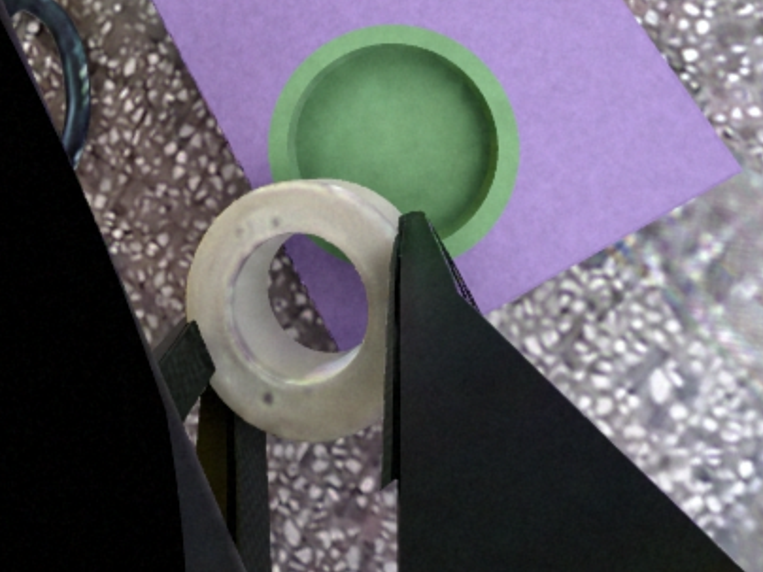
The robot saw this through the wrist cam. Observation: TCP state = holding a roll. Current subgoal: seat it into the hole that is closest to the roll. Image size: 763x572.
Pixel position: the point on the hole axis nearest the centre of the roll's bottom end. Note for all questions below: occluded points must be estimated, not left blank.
(389, 146)
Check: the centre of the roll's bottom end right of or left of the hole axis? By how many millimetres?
left, 12.9 mm
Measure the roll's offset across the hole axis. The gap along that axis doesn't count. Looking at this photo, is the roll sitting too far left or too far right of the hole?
It's sitting too far left.
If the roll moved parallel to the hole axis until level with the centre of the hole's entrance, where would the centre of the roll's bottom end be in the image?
(330, 275)
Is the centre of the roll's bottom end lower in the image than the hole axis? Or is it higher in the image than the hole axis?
lower
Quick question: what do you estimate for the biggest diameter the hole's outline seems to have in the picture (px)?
212 px
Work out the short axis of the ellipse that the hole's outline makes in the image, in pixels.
206 px
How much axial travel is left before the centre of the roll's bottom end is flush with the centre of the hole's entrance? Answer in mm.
Hard to tell from nearly end-on: roughly 3 to 17 mm. A look from the side would settle it.
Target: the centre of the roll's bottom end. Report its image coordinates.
(325, 287)
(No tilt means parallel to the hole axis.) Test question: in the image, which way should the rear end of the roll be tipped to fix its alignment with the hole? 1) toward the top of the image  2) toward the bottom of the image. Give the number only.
2
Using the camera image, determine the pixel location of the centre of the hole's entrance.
(390, 144)
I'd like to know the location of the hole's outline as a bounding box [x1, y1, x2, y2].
[287, 43, 498, 251]
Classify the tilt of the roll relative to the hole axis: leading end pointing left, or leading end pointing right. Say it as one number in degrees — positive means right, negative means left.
9
